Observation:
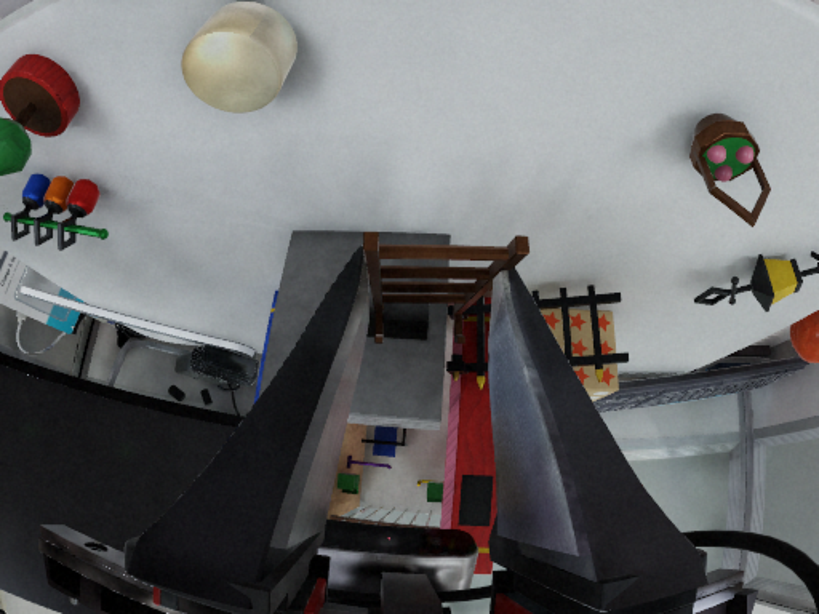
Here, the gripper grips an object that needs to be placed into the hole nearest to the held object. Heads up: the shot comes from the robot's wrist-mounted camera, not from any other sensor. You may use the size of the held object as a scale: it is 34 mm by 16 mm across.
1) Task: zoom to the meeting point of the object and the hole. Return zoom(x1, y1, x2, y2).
zoom(240, 110, 630, 500)
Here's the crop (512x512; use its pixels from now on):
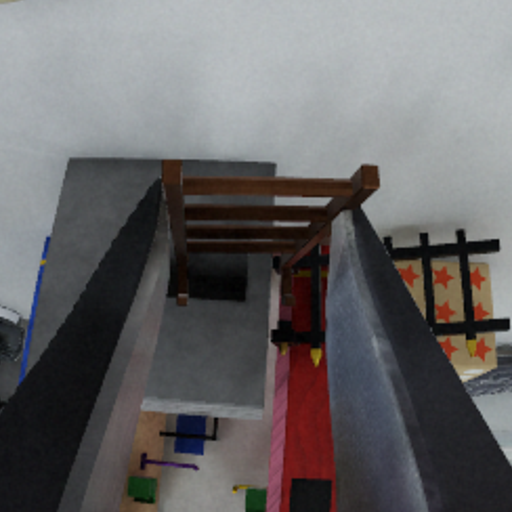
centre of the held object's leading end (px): (234, 280)
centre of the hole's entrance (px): (192, 272)
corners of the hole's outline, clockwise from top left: (142, 244), (249, 249), (245, 301), (135, 295)
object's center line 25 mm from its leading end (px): (241, 267)
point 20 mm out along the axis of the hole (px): (184, 248)
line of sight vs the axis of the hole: 21.2 deg
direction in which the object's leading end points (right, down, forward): [-0.05, 0.17, 0.98]
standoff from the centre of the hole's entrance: 11.9 mm
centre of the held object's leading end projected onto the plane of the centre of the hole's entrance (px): (235, 292)
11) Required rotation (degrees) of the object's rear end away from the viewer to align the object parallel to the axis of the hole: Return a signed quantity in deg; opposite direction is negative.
12.7
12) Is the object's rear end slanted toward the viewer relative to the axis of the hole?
yes
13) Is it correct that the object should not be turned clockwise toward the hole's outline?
No
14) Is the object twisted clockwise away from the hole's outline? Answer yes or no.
No
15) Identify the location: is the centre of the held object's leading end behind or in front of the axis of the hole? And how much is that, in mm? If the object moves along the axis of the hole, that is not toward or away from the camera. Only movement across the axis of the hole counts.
10.2 mm in front
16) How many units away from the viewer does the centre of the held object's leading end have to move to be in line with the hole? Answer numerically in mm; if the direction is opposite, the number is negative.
10.2
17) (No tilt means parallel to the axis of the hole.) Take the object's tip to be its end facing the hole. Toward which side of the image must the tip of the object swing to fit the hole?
Right
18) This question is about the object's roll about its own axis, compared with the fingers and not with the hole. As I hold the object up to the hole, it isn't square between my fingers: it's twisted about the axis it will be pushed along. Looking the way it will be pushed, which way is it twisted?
Counterclockwise
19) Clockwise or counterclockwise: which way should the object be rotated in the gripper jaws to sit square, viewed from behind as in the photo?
Clockwise
